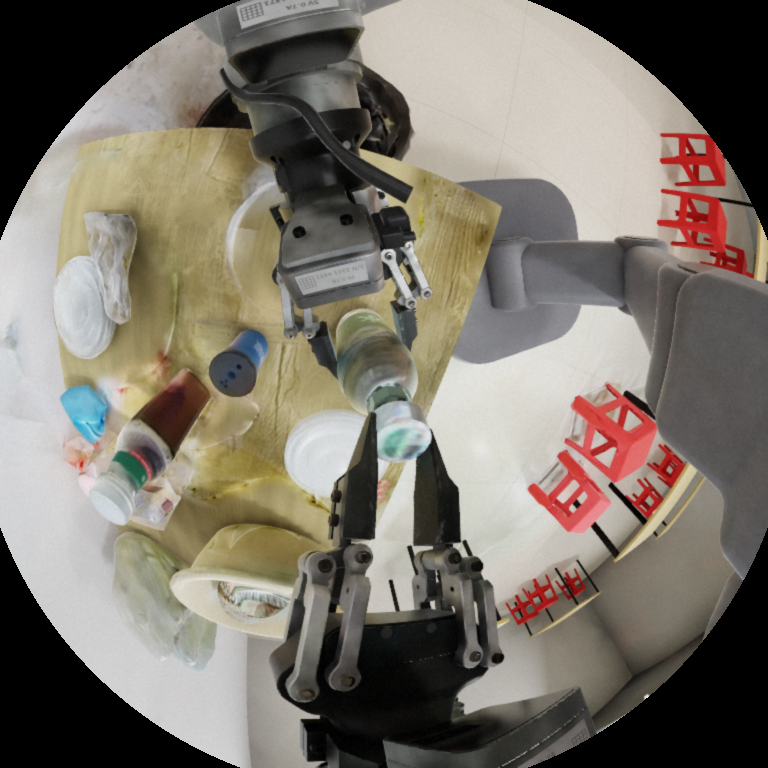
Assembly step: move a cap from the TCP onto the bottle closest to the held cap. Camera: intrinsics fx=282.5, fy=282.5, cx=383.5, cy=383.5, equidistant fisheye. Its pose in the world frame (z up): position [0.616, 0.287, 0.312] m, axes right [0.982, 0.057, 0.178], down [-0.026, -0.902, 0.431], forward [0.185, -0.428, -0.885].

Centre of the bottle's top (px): (393, 414)
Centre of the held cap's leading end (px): (396, 423)
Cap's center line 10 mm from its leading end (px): (399, 437)
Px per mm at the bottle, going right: 1.8
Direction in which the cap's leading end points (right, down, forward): [-0.11, -0.59, 0.80]
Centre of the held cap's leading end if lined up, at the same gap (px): (398, 427)
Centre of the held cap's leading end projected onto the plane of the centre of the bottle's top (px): (391, 409)

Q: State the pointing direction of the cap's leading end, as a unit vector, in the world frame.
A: [0.05, 0.18, -0.98]

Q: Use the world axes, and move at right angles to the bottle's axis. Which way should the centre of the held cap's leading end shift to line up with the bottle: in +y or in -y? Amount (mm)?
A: -y, 3 mm

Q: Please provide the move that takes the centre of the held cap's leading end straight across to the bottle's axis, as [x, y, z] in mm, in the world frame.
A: [1.4, -2.8, 0.0]

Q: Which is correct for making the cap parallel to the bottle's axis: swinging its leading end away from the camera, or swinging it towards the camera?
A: Away

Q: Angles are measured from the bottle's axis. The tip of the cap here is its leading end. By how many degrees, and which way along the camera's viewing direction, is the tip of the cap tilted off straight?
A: 9° toward the camera

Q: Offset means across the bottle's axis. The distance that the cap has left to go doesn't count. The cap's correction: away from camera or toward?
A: Away from the camera.

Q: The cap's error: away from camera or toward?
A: Toward the camera.
